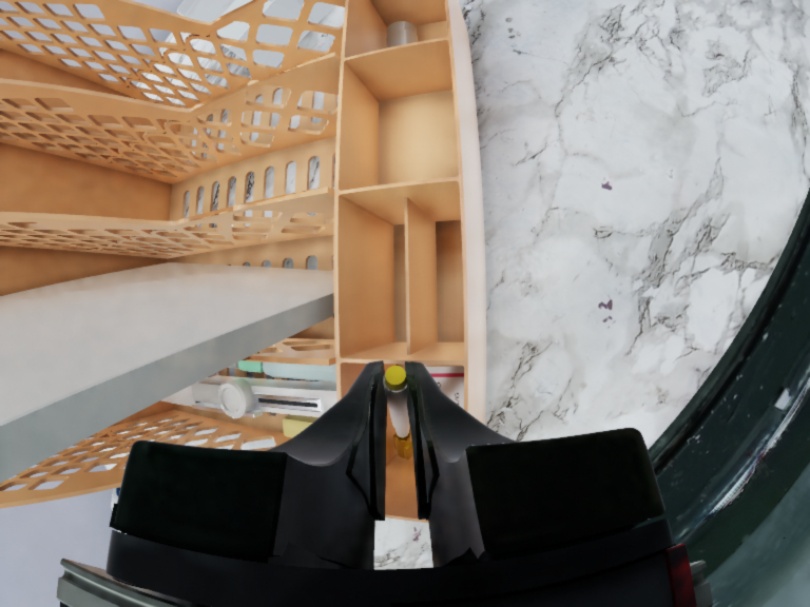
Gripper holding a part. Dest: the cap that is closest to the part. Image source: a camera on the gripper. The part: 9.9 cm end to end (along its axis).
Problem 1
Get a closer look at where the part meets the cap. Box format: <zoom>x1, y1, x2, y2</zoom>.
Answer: <zoom>350, 360, 460, 470</zoom>
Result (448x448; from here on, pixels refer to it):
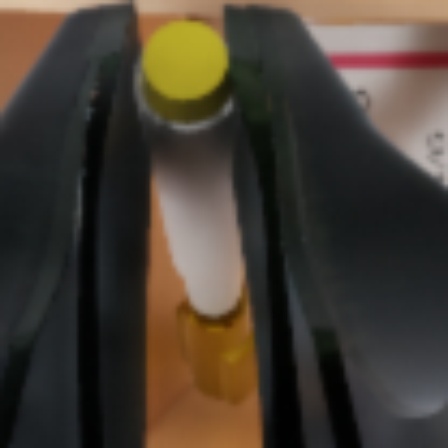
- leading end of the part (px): [214, 291]
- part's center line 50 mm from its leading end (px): [203, 205]
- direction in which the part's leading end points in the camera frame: [0.02, 0.51, 0.86]
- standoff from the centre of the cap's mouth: 10.3 mm
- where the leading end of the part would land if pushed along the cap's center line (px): [216, 319]
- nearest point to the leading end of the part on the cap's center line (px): [212, 273]
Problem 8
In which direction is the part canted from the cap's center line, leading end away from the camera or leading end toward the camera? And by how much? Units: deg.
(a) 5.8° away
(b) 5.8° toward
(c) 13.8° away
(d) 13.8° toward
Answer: c
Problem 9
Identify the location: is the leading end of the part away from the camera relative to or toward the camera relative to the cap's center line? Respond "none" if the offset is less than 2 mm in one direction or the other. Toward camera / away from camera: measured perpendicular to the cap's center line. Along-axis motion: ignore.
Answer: toward
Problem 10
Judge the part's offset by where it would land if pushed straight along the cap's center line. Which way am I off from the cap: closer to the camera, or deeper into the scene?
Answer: Closer to the camera.
